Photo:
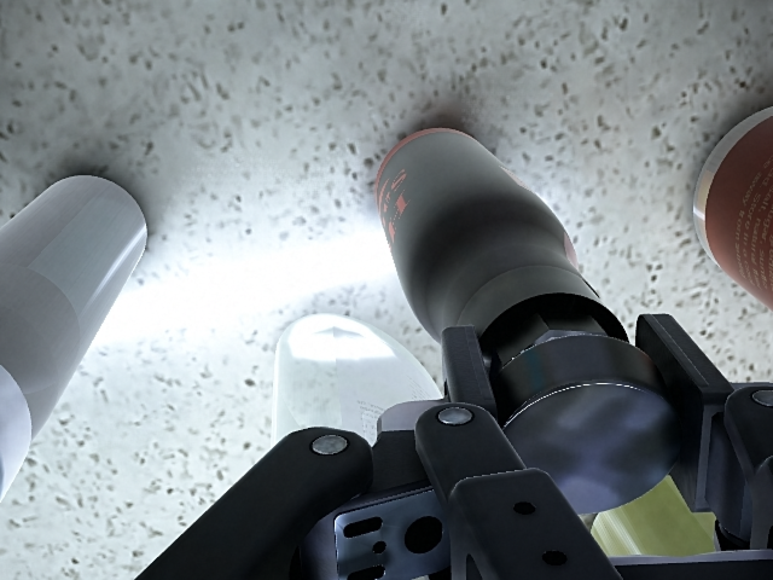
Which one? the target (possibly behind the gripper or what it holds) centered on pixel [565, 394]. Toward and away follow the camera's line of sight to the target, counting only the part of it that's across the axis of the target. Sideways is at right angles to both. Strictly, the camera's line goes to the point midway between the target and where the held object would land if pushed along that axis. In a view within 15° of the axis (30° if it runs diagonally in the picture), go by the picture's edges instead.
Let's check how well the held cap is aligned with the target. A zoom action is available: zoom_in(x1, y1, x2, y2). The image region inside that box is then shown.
zoom_in(513, 280, 773, 540)
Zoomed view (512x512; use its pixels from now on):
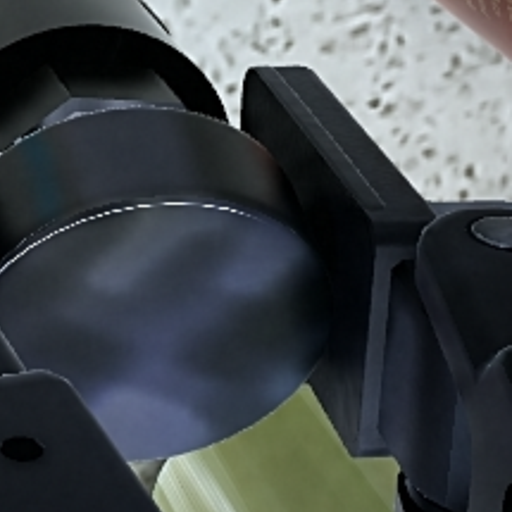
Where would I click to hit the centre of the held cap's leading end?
(116,242)
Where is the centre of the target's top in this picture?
(103,224)
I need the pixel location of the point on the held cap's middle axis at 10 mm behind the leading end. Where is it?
(139,320)
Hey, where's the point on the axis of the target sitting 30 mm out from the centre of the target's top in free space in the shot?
(217,404)
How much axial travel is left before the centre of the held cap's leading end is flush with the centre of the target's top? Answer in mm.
3.9 mm
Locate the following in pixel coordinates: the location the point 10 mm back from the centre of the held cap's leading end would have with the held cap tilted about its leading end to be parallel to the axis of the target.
(151,296)
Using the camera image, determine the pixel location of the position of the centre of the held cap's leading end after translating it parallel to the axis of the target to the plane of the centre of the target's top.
(104,222)
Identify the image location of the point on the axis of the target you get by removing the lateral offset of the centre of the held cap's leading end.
(116,243)
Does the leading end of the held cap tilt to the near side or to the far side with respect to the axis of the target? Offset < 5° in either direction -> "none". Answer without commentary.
near side
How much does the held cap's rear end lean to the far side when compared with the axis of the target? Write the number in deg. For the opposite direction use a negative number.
+10
